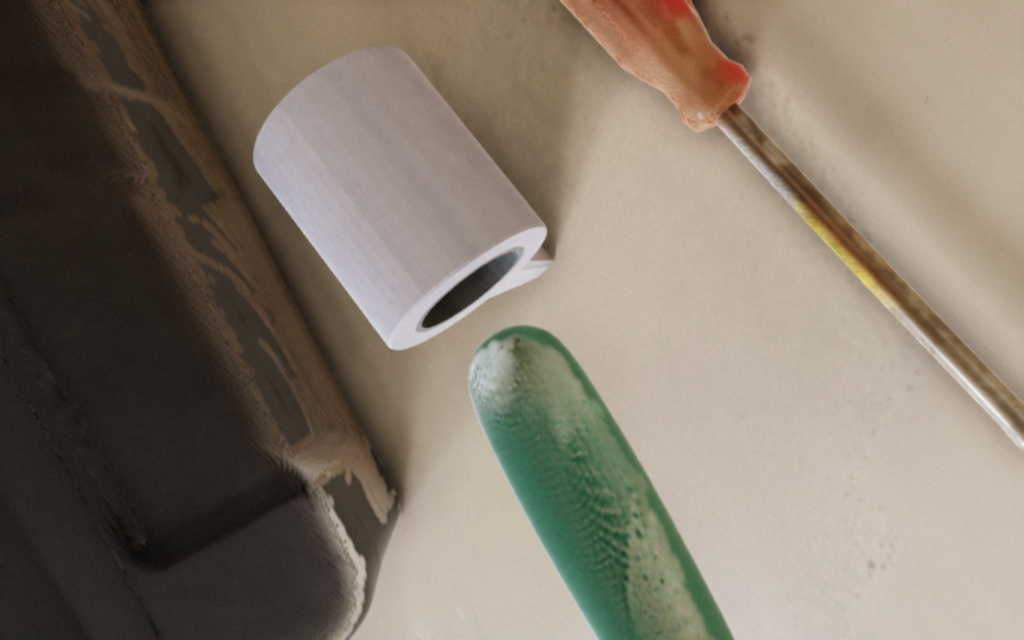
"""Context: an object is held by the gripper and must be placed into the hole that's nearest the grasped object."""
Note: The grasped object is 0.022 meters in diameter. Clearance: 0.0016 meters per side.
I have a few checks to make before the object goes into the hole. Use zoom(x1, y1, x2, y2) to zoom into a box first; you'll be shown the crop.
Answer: zoom(310, 80, 870, 640)
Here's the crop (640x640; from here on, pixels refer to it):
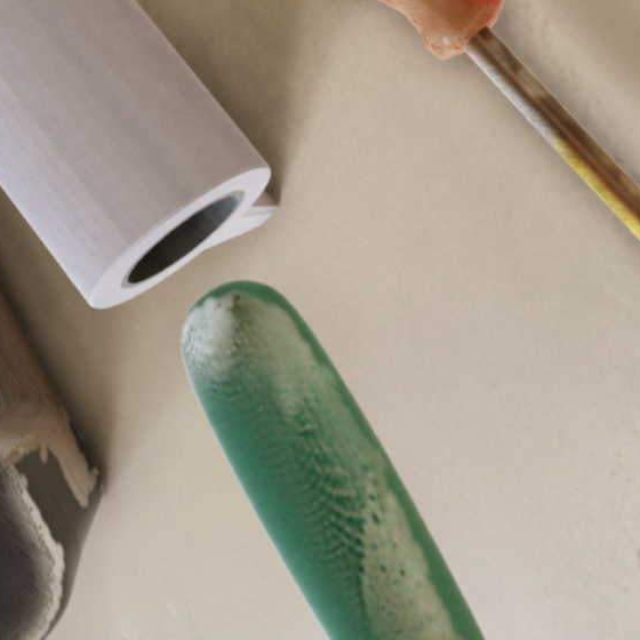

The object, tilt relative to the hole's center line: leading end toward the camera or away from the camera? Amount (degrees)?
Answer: away, 8°

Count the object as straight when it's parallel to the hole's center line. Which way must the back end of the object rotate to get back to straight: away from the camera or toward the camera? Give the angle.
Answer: Away from the camera, 8°
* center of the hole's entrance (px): (183, 240)
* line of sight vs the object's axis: 75°
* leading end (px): (213, 290)
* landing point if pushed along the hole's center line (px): (166, 230)
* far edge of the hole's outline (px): (191, 250)
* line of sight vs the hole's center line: 78°
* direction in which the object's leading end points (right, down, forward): [-0.48, -0.83, 0.27]

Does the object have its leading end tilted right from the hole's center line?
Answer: yes

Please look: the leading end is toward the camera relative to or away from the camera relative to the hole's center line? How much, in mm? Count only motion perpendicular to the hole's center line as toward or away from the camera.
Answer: toward, 15.4 mm

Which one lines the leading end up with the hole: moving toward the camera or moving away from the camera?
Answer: away
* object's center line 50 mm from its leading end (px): (375, 573)
